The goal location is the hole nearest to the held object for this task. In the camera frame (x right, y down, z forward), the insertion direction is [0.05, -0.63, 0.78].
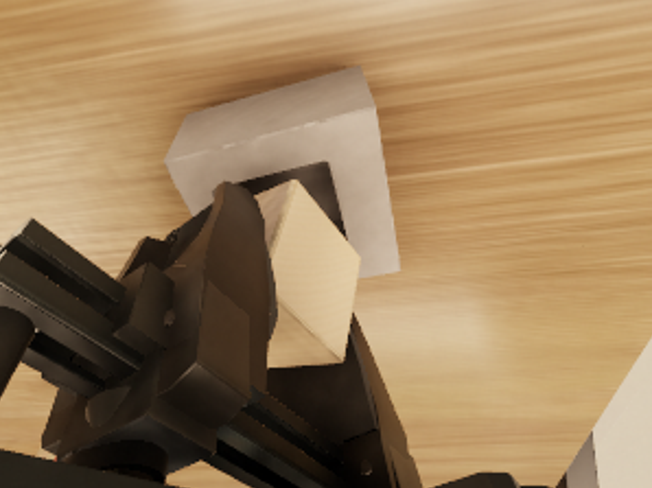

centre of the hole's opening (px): (283, 224)
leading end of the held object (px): (284, 235)
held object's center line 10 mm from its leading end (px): (274, 265)
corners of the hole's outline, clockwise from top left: (207, 188), (328, 160), (351, 256), (248, 275)
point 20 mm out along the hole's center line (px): (281, 276)
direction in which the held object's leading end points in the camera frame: [0.26, -0.73, 0.63]
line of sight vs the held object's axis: 51°
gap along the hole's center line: 5 mm
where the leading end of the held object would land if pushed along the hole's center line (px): (284, 225)

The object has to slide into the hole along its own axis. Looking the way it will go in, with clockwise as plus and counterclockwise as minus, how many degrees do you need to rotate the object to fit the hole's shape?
+20°

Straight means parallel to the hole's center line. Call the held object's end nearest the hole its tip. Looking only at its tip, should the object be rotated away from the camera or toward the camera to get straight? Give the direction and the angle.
Away from the camera, 10°

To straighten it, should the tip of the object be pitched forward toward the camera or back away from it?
The tip should be pitched back away from the camera.

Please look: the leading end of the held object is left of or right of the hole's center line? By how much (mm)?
0 mm
